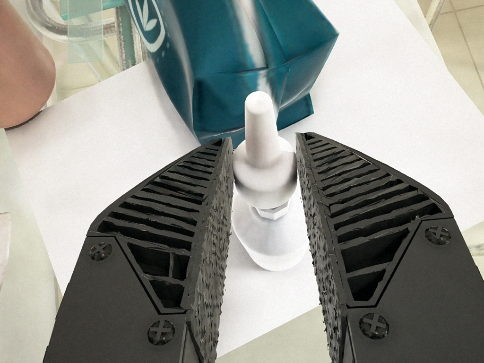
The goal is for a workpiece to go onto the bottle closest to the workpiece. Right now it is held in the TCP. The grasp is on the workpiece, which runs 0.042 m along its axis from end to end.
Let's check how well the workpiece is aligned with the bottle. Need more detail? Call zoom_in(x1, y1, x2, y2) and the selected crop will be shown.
zoom_in(170, 50, 360, 240)
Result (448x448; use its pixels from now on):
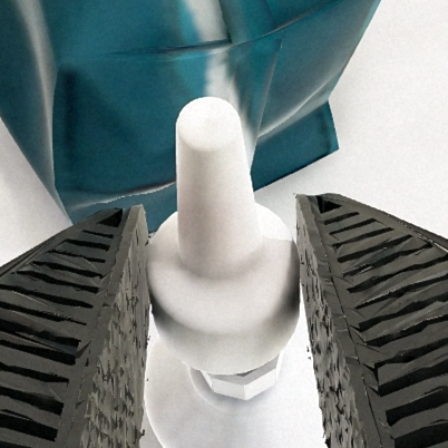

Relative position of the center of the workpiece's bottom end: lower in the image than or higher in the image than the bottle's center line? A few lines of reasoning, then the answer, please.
Leading end at [226, 310], bottle at [238, 340]
Gap along the axis ≈ 25.6 mm
Pushed straight on, it lands at [233, 355]
Its miss has a component of 15.1 px toward the bottom of the picture
Scale that way ≈ 6.14 px/mm
Offset = 15.1 / 6.14 = 2.5 mm
Final answer: Lower

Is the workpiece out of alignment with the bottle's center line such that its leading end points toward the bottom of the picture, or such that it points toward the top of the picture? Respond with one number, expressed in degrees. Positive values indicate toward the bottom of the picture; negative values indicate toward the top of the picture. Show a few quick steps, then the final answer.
Leading end at [226, 310]
30 mm back along its center line: [214, 187]
If it were straight, that would be at [214, 229]
The difference has a component of 42.9 px toward the top of the picture
At about 8.83 px/mm, that's 42.9 / 8.83 = 4.9 mm
Its top leans asin(4.9 / 30) = 9° that way, so its leading end points toward the bottom of the picture
Final answer: 9

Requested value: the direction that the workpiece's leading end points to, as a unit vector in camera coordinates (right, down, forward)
[0.09, 0.43, 0.90]

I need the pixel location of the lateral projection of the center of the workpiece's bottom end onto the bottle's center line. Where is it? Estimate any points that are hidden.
[232, 292]
